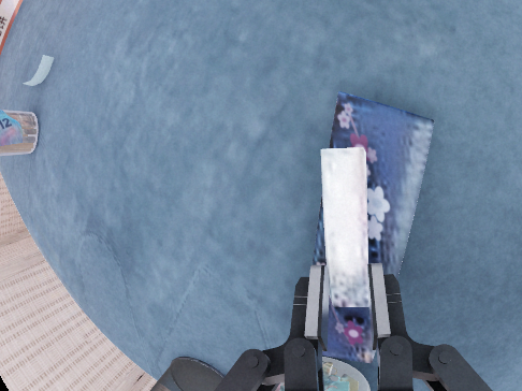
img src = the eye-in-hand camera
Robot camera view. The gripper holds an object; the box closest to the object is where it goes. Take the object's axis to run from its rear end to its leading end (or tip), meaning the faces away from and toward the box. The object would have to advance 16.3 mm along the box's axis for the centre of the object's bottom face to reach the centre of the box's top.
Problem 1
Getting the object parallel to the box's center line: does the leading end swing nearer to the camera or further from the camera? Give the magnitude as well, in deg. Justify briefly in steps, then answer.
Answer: If it were straight, the object would be seen about 16° from end-on
It's seen about 15° from end-on
Its rear end leans 16 - 15 = 1° nearer to the camera, so its leading end points further from the camera
Final answer: nearer, 1°

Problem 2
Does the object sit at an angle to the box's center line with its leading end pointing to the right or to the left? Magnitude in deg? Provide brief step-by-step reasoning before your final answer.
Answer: Leading end at (346, 229)
10 mm back along its center line: (345, 235)
If it were straight, that would be at (345, 235)
The difference has a component of 0.3 px to the right
At about 2.18 px/mm, that's 0.3 / 2.18 = 0.1 mm
Its rear end leans asin(0.1 / 10) = 1° that way, so its leading end points to the left
Final answer: left, 1°

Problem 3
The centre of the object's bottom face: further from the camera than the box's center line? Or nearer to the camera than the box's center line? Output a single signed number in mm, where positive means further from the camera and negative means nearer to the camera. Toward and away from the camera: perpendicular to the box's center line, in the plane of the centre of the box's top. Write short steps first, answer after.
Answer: Leading end at (346, 229), box at (357, 248)
Gap along the axis ≈ 16.3 mm
Pushed straight on, it lands at (347, 221)
Its miss has a component of 26.7 px nearer to the camera
Scale that way ≈ 1.71 px/mm
Offset = 26.7 / 1.71 = 15.6 mm
Final answer: -15.6

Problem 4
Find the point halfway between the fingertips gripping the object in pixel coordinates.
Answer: (347, 286)
